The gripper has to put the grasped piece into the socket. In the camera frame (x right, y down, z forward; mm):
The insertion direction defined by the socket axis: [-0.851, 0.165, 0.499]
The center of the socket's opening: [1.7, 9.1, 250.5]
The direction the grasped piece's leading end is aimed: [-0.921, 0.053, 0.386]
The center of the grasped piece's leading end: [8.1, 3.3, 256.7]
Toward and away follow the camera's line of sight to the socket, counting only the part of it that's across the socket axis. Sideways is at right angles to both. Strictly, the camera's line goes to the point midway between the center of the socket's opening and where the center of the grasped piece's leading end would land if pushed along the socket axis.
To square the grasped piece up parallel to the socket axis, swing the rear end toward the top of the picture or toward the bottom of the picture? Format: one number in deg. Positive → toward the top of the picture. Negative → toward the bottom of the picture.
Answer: 6.9

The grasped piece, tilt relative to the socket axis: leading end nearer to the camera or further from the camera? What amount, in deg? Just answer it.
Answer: 7.3° nearer

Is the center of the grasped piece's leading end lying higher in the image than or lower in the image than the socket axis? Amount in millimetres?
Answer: 4.8 mm higher

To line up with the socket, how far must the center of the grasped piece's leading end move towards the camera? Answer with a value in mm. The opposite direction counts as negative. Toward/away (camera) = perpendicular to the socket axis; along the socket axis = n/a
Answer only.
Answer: 8.9
